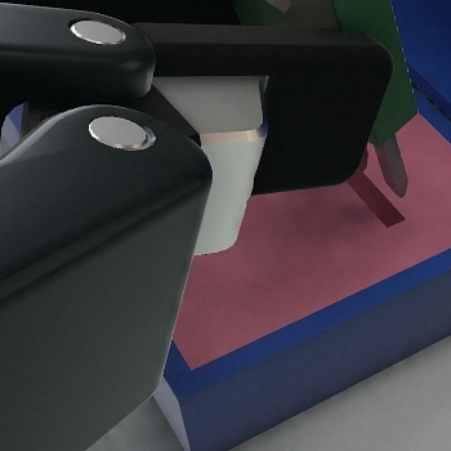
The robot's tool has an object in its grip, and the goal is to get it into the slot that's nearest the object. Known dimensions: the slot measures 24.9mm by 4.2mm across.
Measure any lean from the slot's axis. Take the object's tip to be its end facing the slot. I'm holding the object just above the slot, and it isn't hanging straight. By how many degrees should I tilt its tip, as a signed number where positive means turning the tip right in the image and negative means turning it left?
-14°
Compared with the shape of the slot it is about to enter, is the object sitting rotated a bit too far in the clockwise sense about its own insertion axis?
No
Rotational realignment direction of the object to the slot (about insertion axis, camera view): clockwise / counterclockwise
clockwise
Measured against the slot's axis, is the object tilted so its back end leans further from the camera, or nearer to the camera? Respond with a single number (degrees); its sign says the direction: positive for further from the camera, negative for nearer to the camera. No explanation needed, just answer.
-8
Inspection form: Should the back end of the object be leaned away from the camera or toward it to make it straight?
The back end should be leaned 8° away from the camera.
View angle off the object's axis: 42°
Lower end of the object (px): [362, 168]
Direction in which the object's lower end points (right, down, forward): [0.19, 0.53, 0.82]
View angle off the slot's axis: 47°
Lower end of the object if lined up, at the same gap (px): [359, 168]
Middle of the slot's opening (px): [359, 181]
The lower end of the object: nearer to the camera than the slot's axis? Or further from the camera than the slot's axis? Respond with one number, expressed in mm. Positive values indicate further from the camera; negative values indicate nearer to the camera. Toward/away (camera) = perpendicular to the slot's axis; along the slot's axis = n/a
0
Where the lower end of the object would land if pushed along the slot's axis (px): [362, 181]
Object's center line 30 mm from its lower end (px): [318, 44]
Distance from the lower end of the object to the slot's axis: 1 mm
